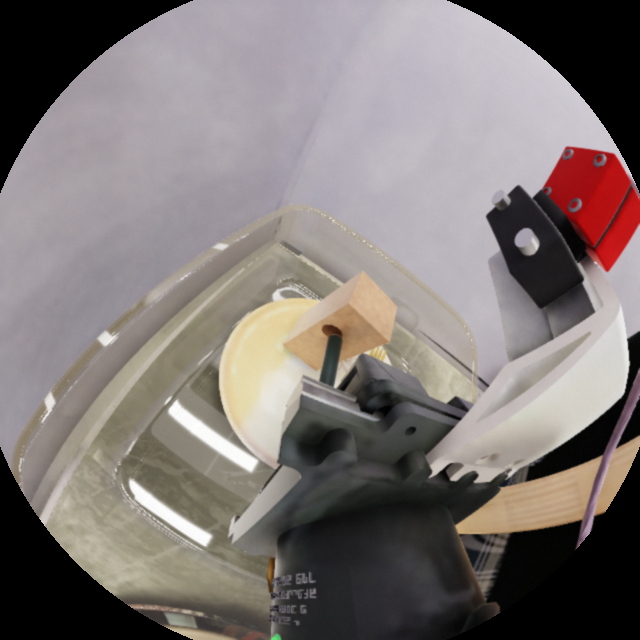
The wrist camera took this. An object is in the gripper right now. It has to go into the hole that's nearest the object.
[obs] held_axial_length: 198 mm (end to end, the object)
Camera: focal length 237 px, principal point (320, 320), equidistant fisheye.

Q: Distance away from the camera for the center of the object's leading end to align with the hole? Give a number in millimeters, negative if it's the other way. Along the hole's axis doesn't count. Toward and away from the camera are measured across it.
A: -1.0

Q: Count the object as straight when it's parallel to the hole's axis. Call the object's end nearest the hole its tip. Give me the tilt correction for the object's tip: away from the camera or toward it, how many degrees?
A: Toward the camera, 4°

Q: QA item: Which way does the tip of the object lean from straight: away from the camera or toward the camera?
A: The tip leans 4° away from the camera.

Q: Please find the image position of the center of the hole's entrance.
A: (332, 332)

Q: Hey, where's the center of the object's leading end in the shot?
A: (335, 336)

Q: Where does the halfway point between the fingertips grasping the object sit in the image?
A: (314, 420)

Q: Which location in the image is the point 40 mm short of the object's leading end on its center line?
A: (327, 376)

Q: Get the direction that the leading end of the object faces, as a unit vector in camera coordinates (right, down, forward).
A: [0.19, -0.69, 0.70]

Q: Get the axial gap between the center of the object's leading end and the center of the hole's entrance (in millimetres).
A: 2.3 mm

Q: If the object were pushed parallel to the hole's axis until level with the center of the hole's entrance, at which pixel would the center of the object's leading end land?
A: (336, 335)
